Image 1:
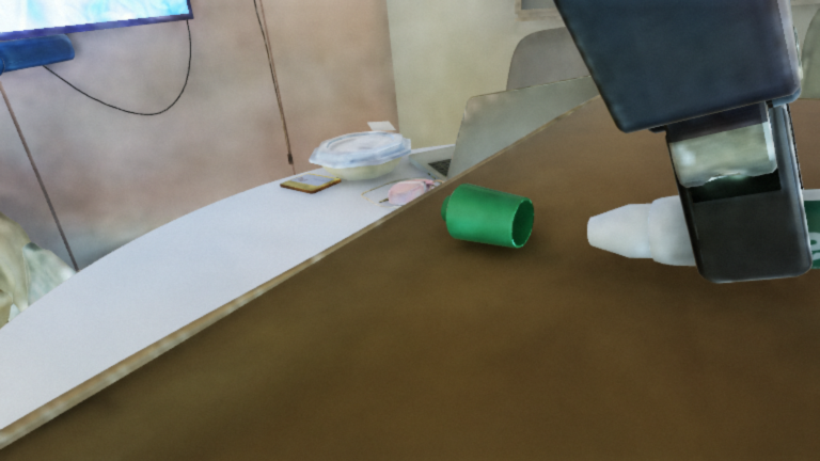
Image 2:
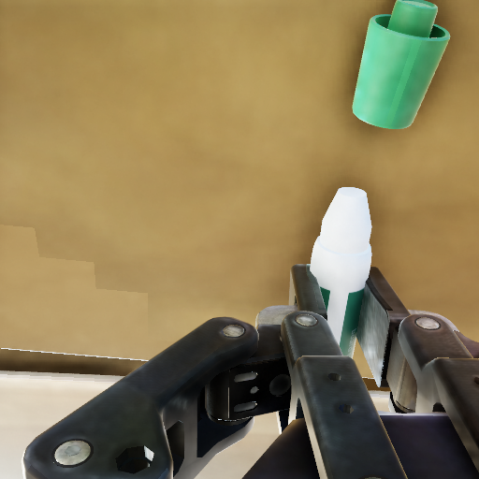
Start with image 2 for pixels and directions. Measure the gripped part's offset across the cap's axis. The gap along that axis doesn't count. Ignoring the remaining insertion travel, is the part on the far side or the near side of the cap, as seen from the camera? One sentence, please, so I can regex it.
It is on the near side.

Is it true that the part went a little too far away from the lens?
No

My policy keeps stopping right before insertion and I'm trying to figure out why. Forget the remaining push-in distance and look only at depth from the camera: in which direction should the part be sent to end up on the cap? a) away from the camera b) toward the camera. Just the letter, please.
a

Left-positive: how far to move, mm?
-2 mm

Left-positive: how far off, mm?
2 mm

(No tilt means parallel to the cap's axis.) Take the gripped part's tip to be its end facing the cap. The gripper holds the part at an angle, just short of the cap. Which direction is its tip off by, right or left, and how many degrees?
Left, 7.2 degrees

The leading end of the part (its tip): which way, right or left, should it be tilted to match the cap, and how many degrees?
Right, 7.2°

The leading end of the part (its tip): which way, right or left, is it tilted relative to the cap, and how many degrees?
Left, 7.2°

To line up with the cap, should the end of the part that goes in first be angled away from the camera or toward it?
toward
